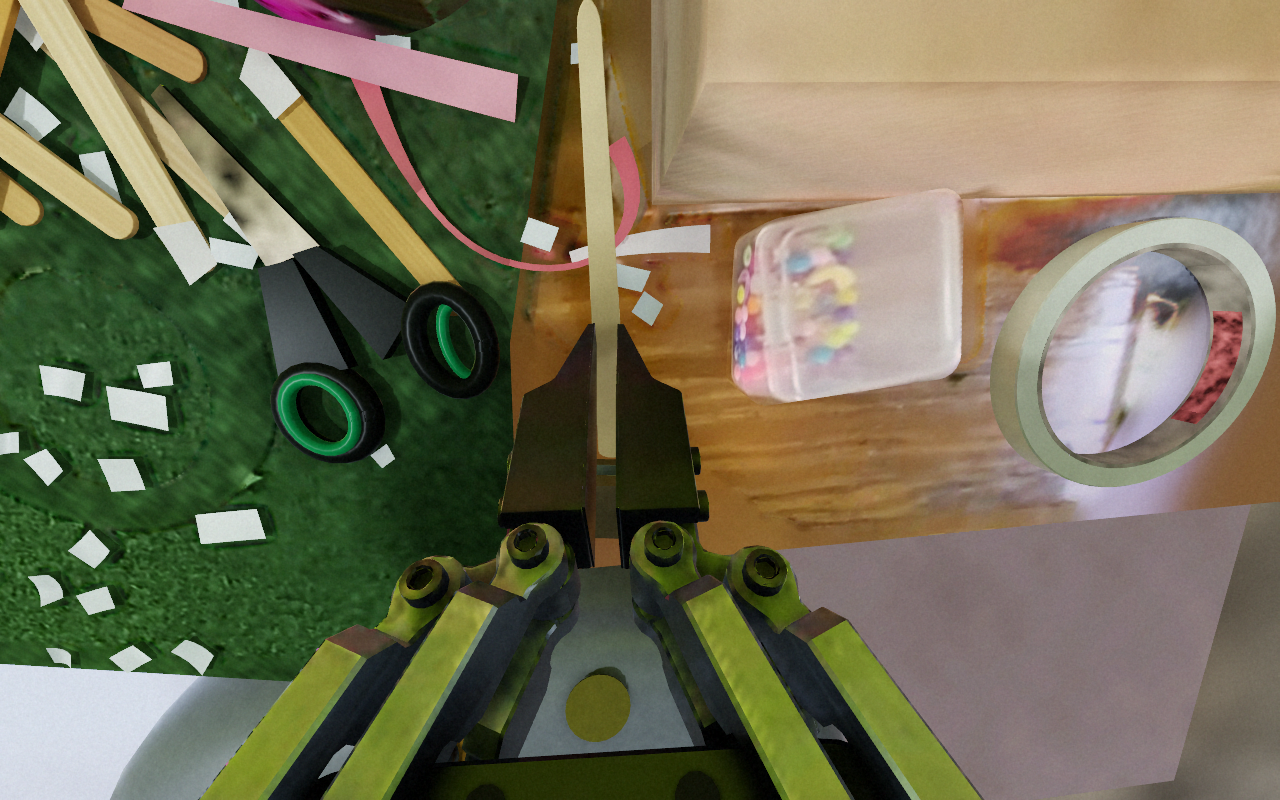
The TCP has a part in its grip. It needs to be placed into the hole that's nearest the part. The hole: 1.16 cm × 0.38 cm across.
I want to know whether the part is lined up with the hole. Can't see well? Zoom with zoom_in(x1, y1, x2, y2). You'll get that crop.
zoom_in(550, 370, 680, 500)
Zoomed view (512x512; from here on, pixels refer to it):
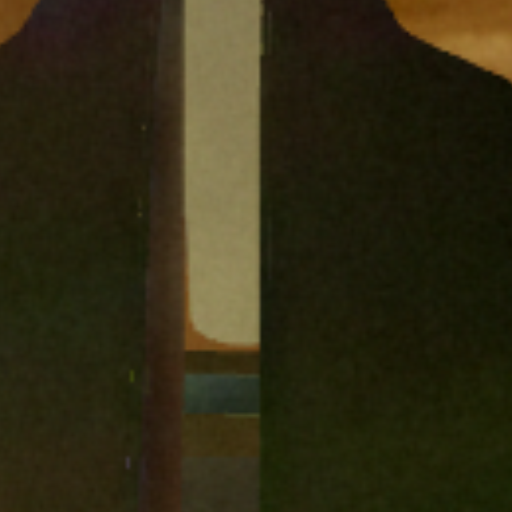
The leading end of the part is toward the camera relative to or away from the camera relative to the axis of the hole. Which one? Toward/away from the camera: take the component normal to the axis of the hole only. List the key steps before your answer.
Leading end at [250, 338], hole at [199, 393]
Gap along the axis ≈ 3.1 mm
Pushed straight in, it lands at [251, 362]
Its miss has a component of 26.8 px away from the camera
Scale that way ≈ 9.61 px/mm
Offset = 26.8 / 9.61 = 2.8 mm
Answer: Away
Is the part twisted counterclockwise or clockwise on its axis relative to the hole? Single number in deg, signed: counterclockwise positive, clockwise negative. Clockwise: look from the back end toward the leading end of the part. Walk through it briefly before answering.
Across its leading end, its midline runs from [205, 342] to [295, 334]
Matched to the hole, that would run from [205, 337] to [295, 339]
So it's rolled about 9° counterclockwise
Answer: +9
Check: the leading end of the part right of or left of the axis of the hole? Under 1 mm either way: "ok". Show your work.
Leading end at [250, 338], hole at [199, 393]
Gap along the axis ≈ 3.1 mm
Pushed straight in, it lands at [251, 362]
Its miss has a component of 54.7 px right
Scale that way ≈ 12.05 px/mm
Offset = 54.7 / 12.05 = 4.5 mm
Answer: Right
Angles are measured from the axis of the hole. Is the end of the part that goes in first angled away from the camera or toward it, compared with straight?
toward
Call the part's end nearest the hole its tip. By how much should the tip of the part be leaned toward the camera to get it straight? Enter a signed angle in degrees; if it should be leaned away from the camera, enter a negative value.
-5°
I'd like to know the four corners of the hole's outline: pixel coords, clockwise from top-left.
[132, 373], [270, 376], [267, 413], [126, 410]
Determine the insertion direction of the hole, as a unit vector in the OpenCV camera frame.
[-0.01, 0.72, 0.70]
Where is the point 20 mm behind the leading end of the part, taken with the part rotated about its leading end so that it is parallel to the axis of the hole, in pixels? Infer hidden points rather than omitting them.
[240, 170]
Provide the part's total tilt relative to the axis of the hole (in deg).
5°
